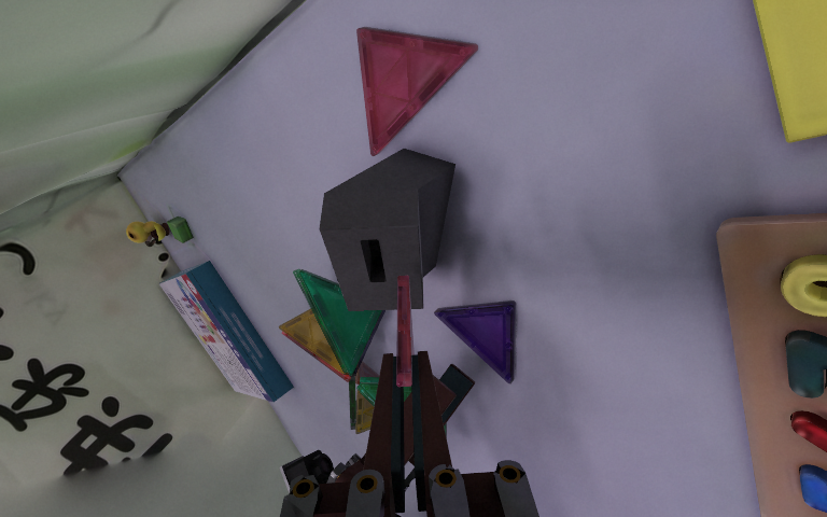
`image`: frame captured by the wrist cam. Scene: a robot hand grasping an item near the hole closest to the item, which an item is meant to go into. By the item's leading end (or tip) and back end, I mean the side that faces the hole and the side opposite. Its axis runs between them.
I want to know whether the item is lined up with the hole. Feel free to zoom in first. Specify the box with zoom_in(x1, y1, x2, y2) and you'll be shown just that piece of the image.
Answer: zoom_in(330, 200, 540, 410)
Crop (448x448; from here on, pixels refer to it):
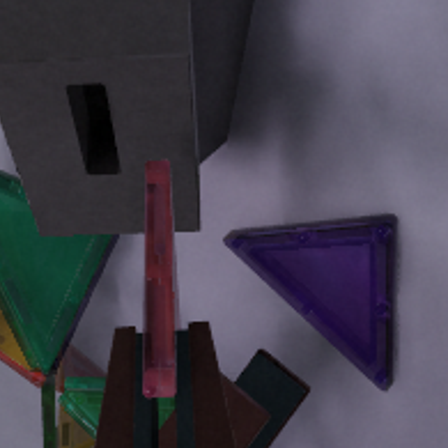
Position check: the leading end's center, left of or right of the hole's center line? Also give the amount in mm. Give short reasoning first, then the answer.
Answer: Leading end at (157, 160), hole at (95, 132)
Gap along the axis ≈ 9.8 mm
Pushed straight in, it lands at (157, 127)
Its miss has a component of 62.3 px right
Scale that way ≈ 4.02 px/mm
Offset = 62.3 / 4.02 = 15.5 mm
So: right, 15.5 mm
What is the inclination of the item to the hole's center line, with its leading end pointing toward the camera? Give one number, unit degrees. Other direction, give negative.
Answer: 22
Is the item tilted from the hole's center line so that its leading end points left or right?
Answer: left
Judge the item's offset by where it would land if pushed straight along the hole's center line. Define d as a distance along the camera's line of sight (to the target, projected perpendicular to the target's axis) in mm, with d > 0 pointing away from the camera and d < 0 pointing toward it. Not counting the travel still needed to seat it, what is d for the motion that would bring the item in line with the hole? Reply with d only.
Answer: 3.2
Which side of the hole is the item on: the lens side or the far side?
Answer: the lens side
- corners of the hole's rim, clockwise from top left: (64, 84), (104, 83), (121, 174), (86, 175)
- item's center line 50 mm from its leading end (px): (167, 373)
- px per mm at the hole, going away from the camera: 2.2
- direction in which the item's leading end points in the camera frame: [-0.05, -0.97, 0.22]
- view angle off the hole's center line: 56°
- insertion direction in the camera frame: [-0.01, -0.82, 0.57]
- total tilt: 22°
